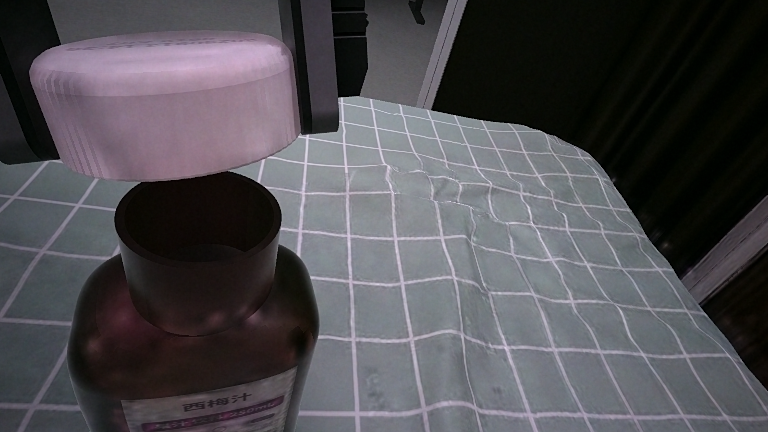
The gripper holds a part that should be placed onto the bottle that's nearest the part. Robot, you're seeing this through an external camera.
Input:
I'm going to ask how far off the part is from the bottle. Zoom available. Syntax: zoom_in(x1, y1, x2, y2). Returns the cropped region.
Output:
zoom_in(0, 12, 420, 432)
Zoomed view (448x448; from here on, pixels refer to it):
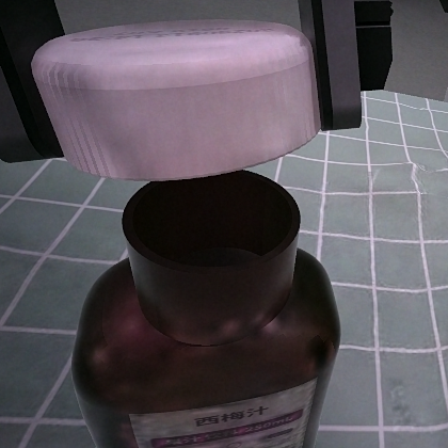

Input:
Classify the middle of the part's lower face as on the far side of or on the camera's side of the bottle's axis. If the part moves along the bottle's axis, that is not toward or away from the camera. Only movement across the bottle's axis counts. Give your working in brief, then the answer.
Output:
Bottom at (204,132), bottle at (217,213)
Gap along the axis ≈ 21.0 mm
Pushed straight on, it lands at (208,219)
Its miss has a component of 5.7 px towards the camera
Scale that way ≈ 3.14 px/mm
Offset = 5.7 / 3.14 = 1.8 mm
Answer: Camera's side

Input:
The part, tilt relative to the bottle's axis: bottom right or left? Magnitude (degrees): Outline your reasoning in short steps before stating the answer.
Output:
Bottom at (204,132)
10 mm back along its center line: (190,74)
If it were straight, that would be at (202,79)
The difference has a component of 11.8 px left
At about 6.65 px/mm, that's 11.8 / 6.65 = 1.8 mm
Its back end leans asin(1.8 / 10) = 10° that way, so its bottom points right
Answer: 10 deg right

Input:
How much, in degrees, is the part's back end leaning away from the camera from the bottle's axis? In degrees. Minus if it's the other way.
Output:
13
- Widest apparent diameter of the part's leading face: 258 px
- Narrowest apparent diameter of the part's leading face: 76 px
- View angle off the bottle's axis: 49 deg
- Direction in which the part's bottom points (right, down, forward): [0.00, 0.86, 0.50]
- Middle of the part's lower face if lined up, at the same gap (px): (215,127)
